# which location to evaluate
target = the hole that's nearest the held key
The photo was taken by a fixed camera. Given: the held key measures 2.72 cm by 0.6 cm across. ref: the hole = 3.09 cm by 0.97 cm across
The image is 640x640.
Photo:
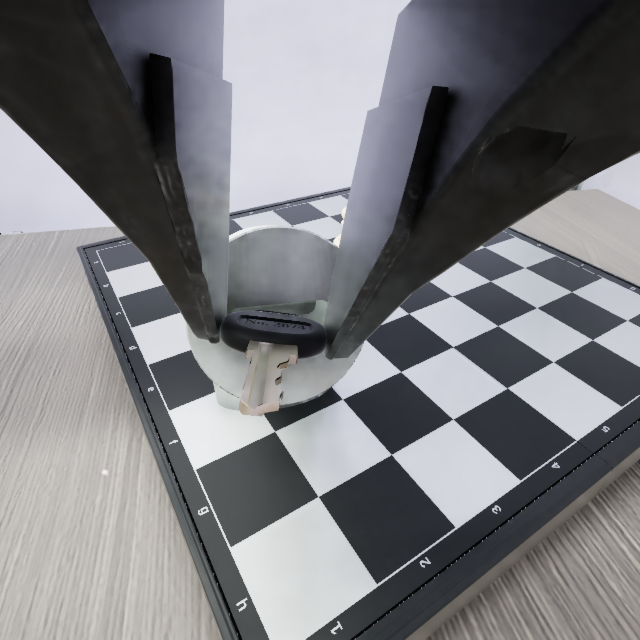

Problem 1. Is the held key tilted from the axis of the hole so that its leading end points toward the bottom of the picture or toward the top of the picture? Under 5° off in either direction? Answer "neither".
neither

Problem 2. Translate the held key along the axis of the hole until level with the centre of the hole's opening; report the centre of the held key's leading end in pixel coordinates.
(275, 320)

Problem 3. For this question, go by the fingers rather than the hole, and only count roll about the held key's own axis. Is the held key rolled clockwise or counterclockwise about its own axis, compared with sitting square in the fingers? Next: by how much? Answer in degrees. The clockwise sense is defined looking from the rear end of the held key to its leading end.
0.6° clockwise

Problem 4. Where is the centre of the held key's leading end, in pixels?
(276, 321)

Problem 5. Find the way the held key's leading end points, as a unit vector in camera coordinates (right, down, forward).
[-0.07, -0.20, 0.98]

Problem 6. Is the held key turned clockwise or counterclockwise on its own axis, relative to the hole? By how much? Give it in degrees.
11.5° clockwise

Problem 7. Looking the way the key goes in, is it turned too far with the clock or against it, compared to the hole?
With it

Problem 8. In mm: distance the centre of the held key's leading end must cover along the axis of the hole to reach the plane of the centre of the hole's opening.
Can't tell exactly when looking along the axis: roughly 0 to 12 mm. A look from the side would help.

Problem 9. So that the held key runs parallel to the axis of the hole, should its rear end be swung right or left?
Right

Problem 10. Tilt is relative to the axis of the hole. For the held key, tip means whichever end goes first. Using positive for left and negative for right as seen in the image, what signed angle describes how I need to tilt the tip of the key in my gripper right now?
7.4°

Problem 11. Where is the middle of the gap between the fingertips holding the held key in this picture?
(272, 353)

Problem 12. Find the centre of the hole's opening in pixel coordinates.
(281, 320)
